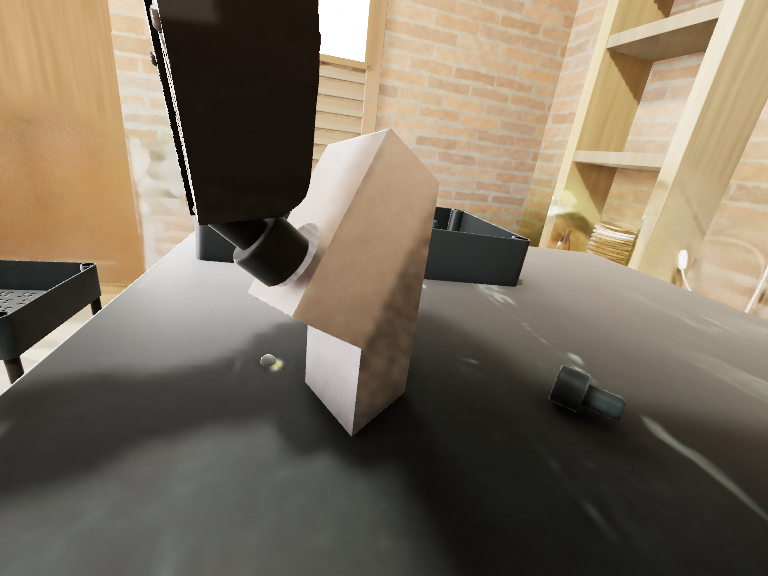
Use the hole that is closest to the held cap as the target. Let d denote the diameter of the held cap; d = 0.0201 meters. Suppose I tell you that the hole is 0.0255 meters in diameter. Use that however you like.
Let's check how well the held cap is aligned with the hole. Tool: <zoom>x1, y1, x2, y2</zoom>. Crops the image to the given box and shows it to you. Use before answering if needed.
<zoom>230, 170, 390, 330</zoom>
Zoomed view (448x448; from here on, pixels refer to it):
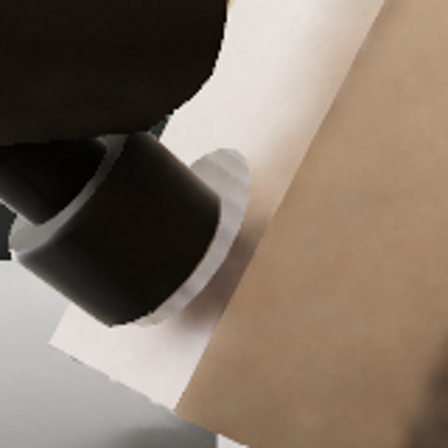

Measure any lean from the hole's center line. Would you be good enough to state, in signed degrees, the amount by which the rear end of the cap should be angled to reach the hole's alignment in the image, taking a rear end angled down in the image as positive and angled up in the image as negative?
+8.9°

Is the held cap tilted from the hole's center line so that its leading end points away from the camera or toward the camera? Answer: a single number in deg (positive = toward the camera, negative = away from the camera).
3.0

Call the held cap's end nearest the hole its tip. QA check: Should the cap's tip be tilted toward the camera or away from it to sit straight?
The tip should be tilted 3.0° away from the camera.

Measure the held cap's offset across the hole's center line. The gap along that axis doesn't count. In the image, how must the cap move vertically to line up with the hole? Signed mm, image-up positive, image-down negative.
+3.9 mm

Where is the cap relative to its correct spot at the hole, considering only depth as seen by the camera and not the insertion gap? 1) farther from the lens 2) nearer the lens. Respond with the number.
2

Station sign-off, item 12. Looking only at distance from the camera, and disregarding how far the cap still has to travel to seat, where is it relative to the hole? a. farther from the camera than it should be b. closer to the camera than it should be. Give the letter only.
b
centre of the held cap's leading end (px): (163, 260)
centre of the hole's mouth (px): (182, 235)
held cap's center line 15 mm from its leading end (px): (60, 177)
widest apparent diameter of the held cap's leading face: 175 px
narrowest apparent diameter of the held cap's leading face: 66 px
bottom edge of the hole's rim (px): (130, 322)
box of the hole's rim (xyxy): [120, 148, 250, 327]
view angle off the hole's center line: 65.1°
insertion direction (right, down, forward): [0.64, 0.42, 0.64]
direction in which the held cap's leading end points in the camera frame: [0.59, 0.56, 0.58]
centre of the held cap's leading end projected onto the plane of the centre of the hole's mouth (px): (192, 277)
